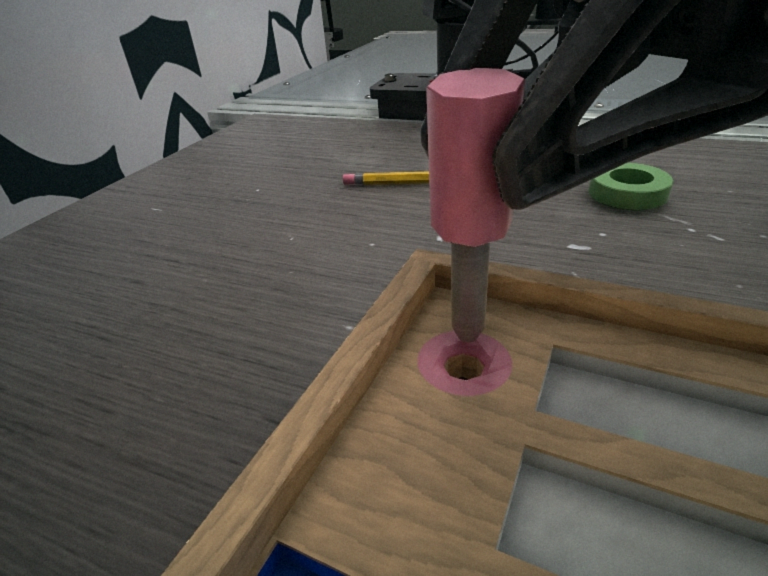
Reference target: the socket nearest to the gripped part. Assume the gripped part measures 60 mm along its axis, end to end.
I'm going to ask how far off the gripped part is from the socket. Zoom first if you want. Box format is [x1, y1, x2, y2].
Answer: [330, 170, 550, 390]
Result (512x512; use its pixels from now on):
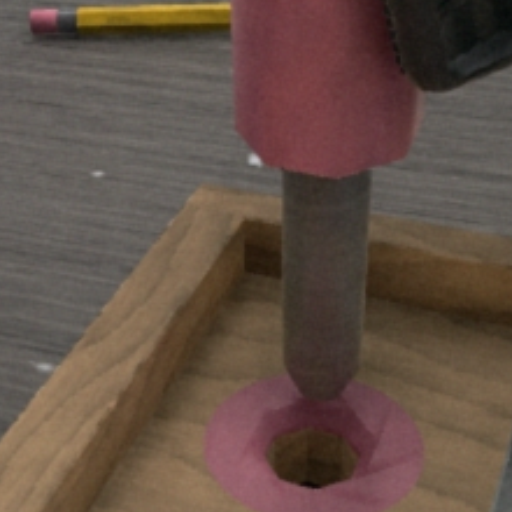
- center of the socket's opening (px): (312, 443)
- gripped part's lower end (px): (320, 385)
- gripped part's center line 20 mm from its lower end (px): (325, 235)
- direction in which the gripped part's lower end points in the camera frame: [0.09, 0.76, 0.64]
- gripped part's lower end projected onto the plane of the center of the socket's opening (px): (320, 398)
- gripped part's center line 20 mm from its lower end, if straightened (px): (327, 225)
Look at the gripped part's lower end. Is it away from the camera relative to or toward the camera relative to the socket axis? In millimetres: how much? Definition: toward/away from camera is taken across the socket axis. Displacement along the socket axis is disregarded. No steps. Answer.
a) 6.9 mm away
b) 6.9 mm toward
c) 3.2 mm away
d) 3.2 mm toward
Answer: a
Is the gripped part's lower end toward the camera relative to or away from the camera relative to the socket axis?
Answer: away
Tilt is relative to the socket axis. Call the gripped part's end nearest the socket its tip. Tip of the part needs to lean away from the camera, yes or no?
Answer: No
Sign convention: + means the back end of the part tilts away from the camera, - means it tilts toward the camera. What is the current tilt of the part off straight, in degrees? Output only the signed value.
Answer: -5
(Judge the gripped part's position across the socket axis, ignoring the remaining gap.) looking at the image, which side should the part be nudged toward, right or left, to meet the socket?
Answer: left
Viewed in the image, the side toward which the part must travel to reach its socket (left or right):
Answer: Left
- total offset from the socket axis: 7.0 mm
